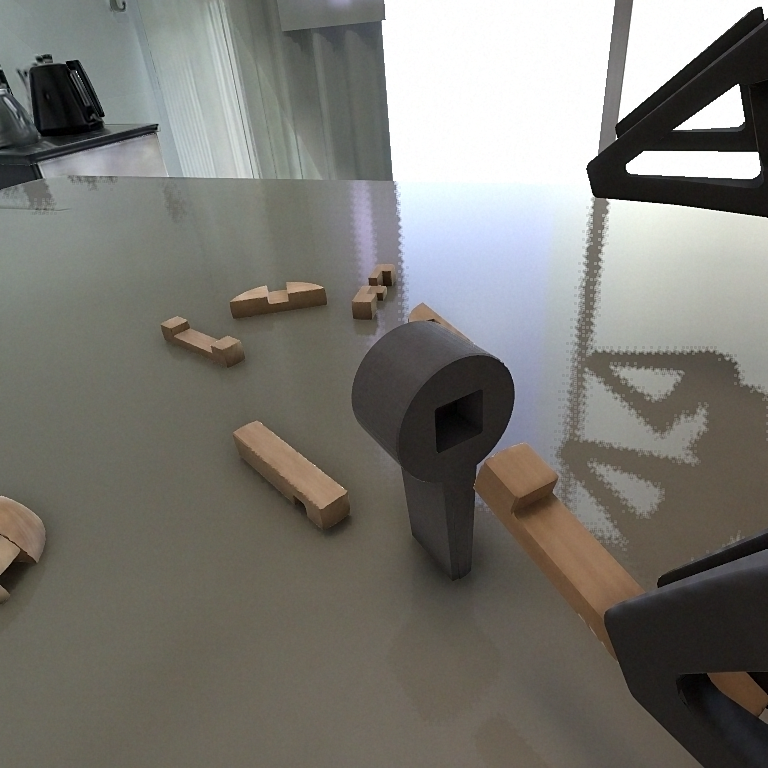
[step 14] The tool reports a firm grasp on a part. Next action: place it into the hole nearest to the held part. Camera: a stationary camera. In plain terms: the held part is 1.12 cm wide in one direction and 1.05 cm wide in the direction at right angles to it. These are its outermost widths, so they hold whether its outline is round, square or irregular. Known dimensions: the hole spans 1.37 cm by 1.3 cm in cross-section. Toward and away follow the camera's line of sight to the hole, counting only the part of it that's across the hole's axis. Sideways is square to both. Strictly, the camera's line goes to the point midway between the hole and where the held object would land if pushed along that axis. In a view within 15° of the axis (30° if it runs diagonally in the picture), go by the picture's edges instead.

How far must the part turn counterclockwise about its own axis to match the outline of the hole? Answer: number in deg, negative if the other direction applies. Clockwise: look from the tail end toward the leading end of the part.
3.2

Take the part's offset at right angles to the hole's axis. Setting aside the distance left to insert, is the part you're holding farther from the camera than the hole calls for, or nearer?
Nearer

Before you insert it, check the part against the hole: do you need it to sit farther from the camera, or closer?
Farther

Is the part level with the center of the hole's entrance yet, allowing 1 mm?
no

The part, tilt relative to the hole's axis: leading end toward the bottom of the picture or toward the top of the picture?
up

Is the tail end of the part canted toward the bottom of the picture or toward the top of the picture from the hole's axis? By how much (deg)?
down, 8.9°
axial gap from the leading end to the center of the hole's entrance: 15.8 mm

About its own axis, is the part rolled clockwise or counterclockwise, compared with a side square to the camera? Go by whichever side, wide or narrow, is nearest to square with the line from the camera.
clockwise
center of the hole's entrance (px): (459, 421)
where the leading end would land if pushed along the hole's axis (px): (451, 425)
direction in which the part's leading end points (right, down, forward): [-0.51, -0.62, 0.60]
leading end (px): (495, 461)

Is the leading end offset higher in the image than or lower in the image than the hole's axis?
lower

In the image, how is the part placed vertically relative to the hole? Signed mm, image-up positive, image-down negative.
-2.0 mm

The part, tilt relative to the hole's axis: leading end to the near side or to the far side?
near side

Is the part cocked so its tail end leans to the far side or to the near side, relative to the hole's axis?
far side
